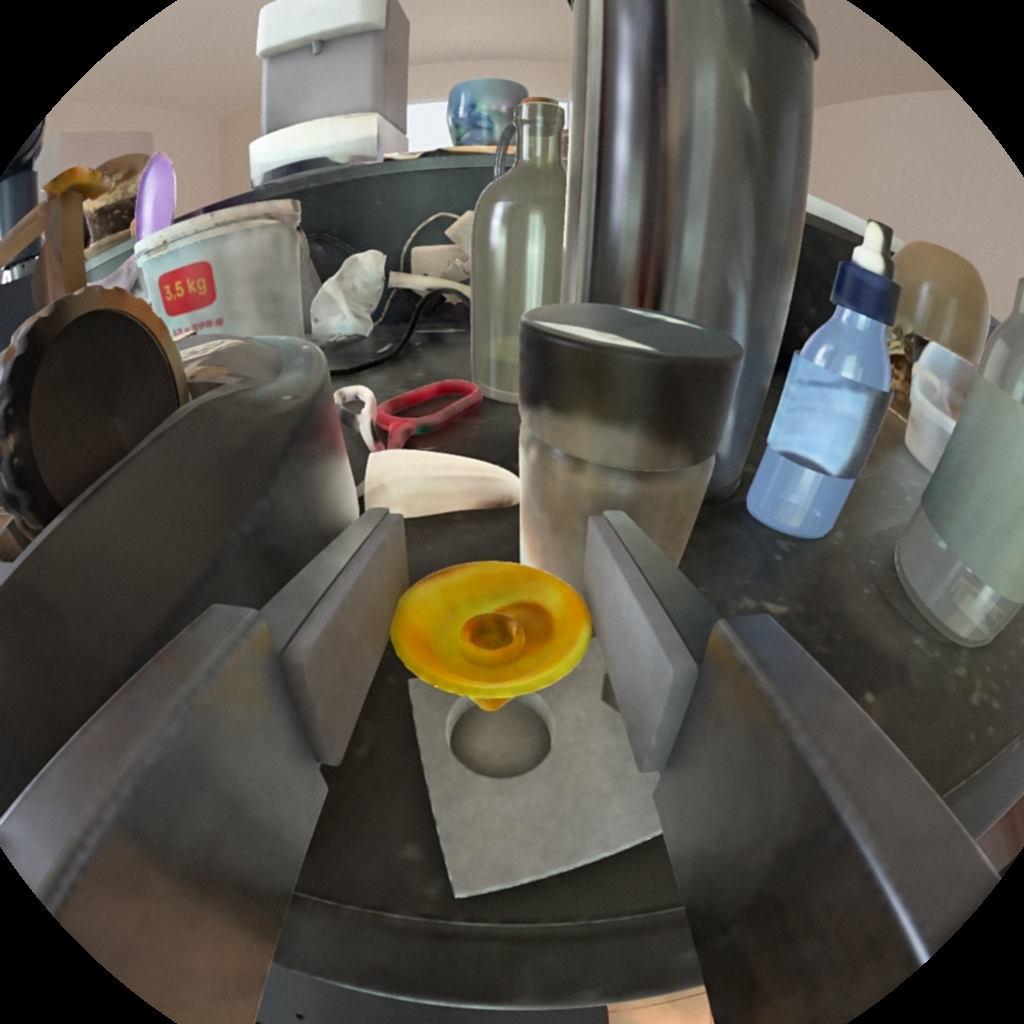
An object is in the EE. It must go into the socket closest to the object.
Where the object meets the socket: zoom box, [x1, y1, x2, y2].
[390, 580, 640, 830]
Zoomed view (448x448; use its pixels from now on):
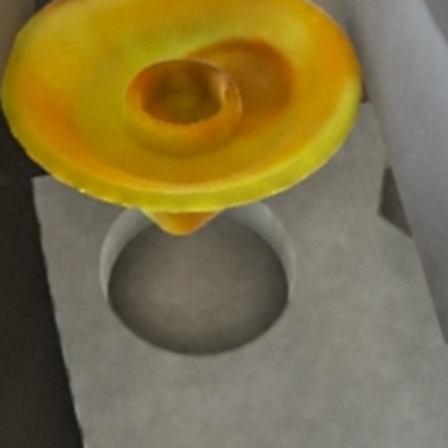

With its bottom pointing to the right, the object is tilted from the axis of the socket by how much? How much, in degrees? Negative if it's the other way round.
-1

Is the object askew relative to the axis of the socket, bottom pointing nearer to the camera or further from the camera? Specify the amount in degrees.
Nearer, 12 degrees

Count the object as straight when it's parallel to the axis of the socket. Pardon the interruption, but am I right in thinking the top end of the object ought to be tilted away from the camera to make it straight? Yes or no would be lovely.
No

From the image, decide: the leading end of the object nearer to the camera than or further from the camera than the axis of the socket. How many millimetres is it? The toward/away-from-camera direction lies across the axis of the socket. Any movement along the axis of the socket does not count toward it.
Further, 4.1 mm

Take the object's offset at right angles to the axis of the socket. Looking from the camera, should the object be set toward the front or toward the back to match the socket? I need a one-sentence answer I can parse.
It should be set toward the front.

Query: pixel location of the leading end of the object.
(182, 172)

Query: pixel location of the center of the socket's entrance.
(197, 264)

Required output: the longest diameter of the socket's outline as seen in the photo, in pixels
196 px

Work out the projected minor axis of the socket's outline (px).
173 px

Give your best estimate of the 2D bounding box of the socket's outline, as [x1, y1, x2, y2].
[99, 182, 296, 355]

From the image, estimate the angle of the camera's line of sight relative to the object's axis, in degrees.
41 degrees

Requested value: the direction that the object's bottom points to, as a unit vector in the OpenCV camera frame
[-0.02, 0.89, 0.45]

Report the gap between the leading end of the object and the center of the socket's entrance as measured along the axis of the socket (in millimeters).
18.6 mm

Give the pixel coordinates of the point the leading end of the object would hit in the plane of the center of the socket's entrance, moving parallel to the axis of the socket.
(185, 238)

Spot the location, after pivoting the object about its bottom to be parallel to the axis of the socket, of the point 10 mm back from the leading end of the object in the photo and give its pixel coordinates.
(181, 127)
